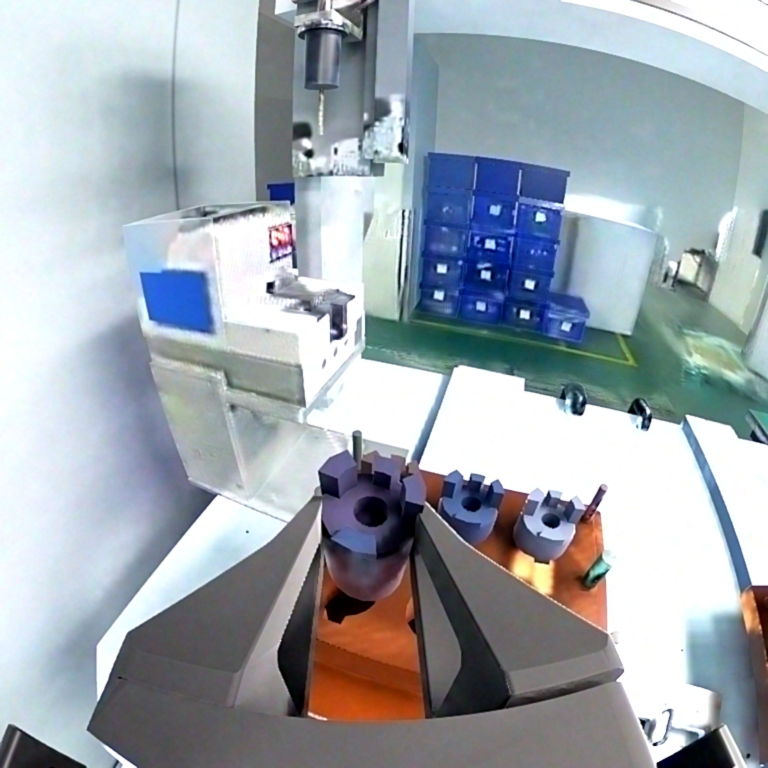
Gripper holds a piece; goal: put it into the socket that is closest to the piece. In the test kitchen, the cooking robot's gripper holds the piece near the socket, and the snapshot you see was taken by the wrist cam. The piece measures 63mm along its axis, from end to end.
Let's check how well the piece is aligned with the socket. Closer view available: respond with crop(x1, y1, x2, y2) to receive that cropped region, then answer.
crop(220, 360, 510, 650)
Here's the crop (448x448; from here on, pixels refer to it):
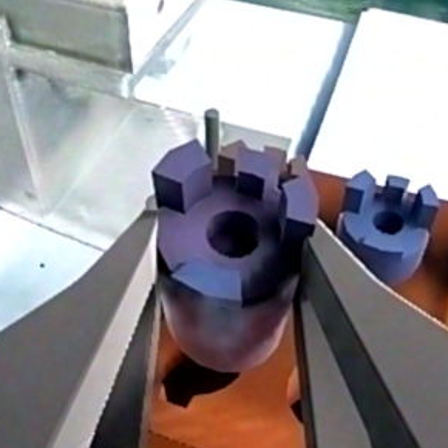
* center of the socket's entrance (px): (195, 355)
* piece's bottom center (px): (226, 321)
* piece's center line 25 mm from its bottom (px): (227, 285)
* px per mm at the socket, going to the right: 3.5
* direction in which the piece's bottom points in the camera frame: [-0.05, 0.72, 0.69]
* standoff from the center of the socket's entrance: 20.9 mm
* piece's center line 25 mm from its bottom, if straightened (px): (226, 266)
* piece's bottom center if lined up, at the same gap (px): (191, 320)
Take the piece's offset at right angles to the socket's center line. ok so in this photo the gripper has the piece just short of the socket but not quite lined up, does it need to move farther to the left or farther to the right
farther to the left
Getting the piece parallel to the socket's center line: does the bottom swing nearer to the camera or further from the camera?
nearer
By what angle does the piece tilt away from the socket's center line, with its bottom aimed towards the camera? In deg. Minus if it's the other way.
-12
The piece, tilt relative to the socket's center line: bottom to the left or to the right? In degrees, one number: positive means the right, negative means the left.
0
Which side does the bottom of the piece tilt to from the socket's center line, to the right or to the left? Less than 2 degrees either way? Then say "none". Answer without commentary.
none
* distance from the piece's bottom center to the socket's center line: 8.8 mm
